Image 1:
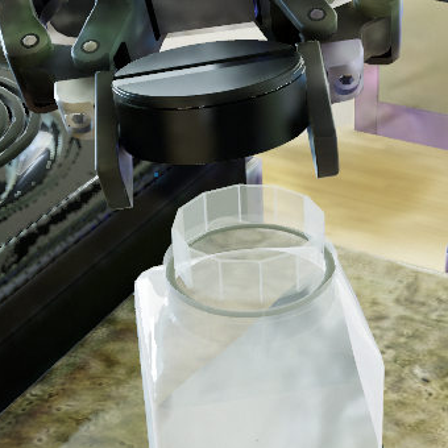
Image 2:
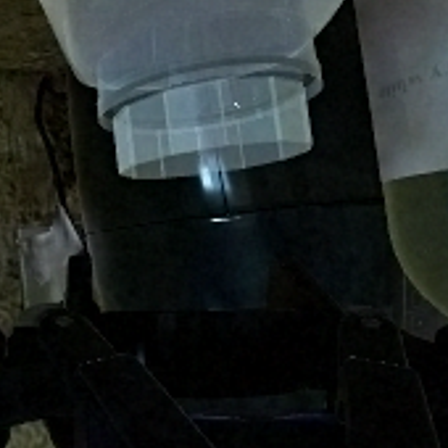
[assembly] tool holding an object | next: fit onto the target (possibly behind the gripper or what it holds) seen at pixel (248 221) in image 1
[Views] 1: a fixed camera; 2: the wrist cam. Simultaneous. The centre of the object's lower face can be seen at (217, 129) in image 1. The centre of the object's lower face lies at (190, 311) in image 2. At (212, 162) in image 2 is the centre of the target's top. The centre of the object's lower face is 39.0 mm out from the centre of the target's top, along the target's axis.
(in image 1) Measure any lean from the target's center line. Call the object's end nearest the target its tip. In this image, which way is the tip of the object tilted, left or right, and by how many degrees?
Right, 5 degrees
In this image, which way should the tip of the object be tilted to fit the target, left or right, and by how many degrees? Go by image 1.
Left, 5 degrees
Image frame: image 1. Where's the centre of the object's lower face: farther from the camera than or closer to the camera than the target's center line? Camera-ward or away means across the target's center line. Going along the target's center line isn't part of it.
Closer
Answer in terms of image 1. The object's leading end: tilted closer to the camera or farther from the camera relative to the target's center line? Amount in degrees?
Closer, 7°
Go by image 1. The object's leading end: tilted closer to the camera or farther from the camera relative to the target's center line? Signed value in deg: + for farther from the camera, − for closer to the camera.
-7
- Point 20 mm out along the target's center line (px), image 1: (246, 166)
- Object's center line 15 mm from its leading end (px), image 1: (209, 80)
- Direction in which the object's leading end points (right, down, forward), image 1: [0.11, 0.92, 0.38]
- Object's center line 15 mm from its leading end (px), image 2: (193, 367)
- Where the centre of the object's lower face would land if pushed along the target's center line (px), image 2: (173, 172)
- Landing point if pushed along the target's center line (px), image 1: (223, 242)
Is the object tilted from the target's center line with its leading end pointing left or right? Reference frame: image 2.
Right
